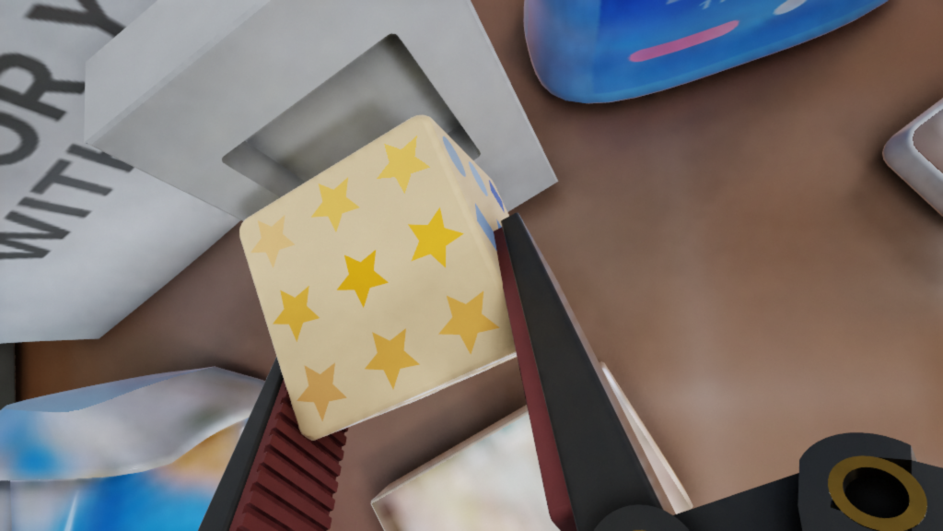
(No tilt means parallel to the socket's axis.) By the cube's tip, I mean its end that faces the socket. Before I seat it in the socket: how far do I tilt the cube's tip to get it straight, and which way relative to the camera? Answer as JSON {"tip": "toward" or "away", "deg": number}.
{"tip": "away", "deg": 14}
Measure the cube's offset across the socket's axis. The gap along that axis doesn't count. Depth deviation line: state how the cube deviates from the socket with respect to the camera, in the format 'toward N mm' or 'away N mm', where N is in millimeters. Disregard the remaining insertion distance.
away 1 mm
